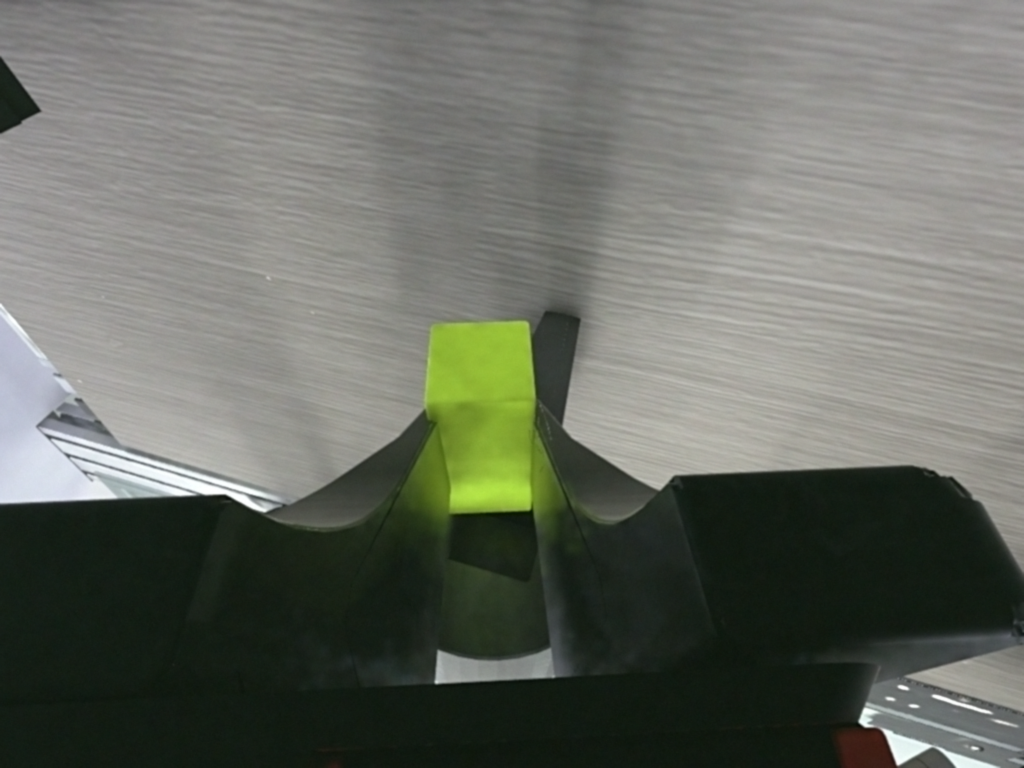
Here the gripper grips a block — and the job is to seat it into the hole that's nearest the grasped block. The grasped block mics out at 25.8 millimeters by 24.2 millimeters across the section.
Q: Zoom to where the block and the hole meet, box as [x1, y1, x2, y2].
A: [260, 320, 650, 710]
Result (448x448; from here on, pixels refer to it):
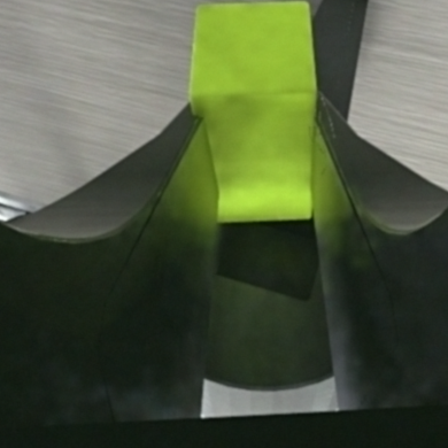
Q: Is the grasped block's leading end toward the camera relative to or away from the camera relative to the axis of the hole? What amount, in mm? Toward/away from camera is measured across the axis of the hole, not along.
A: away, 13.0 mm
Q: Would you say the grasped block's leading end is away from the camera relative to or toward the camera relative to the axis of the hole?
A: away
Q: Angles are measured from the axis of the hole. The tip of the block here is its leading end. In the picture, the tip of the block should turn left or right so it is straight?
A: left
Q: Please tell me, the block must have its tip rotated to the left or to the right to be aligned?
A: To the left.
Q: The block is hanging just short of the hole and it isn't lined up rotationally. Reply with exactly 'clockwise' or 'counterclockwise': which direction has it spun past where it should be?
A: counterclockwise
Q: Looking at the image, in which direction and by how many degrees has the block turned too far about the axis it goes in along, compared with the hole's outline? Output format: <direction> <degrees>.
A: counterclockwise 18
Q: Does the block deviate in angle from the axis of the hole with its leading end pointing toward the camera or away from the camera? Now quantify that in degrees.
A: 0°
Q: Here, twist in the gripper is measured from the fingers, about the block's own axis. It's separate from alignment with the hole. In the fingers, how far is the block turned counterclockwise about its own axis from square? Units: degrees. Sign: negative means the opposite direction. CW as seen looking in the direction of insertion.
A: 0
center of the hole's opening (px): [268, 227]
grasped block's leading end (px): [262, 177]
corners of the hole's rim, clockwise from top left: [234, 163], [338, 191], [309, 302], [192, 267]
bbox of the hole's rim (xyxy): [192, 163, 338, 302]
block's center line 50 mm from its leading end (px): [252, 46]
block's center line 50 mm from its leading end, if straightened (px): [264, 45]
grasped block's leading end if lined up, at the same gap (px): [269, 222]
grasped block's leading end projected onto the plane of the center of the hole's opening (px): [262, 182]
